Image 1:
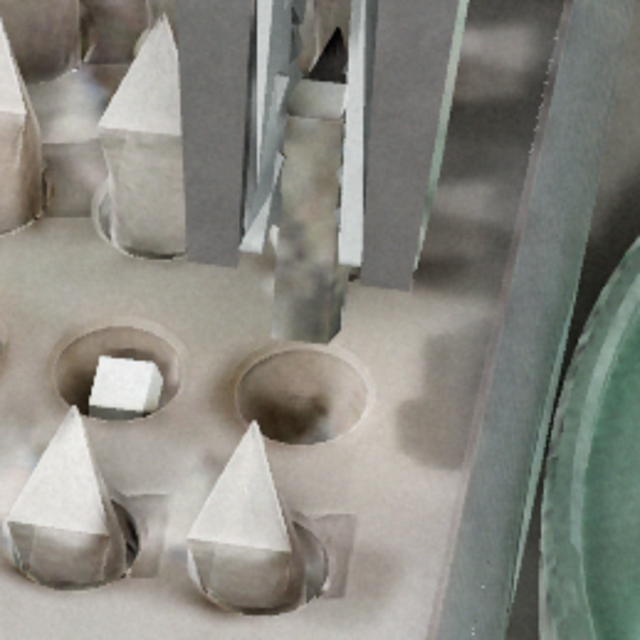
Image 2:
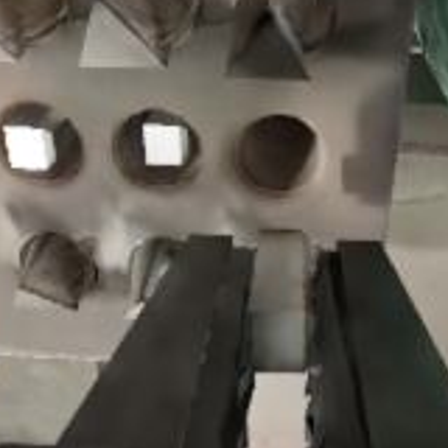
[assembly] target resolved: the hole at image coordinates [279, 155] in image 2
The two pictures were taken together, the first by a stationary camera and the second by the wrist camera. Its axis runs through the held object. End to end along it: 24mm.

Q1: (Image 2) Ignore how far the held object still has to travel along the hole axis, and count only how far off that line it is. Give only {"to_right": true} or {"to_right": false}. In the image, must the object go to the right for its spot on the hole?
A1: {"to_right": false}

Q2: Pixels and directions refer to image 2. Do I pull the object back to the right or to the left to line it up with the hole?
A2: left

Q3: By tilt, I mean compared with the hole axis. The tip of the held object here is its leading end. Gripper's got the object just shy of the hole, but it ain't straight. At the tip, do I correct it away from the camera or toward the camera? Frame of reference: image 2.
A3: Toward

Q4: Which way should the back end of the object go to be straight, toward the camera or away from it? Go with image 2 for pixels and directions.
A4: Away from the camera, by 13°.

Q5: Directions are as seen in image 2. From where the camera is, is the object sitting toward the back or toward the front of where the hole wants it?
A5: back
